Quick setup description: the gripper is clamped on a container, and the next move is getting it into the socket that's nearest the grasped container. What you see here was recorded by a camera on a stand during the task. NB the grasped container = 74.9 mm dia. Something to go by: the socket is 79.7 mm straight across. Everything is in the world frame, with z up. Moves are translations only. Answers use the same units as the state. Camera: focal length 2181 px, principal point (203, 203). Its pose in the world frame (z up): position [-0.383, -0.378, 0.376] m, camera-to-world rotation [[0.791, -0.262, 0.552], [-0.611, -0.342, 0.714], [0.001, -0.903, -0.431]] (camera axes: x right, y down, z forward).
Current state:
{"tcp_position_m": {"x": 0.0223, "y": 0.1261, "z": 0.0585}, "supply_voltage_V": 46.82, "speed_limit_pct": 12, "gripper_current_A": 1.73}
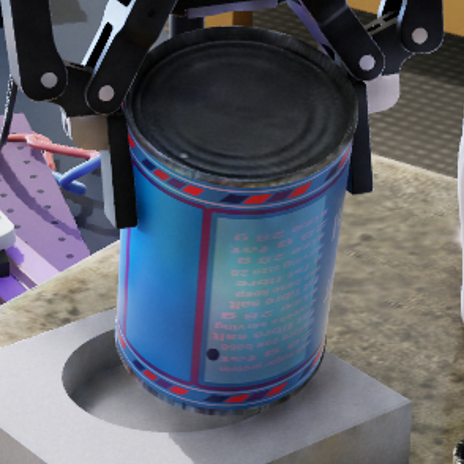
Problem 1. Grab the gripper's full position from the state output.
{"x": 0.0223, "y": 0.1261, "z": 0.0585}
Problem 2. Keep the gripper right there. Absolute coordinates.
{"x": 0.0223, "y": 0.1261, "z": 0.0585}
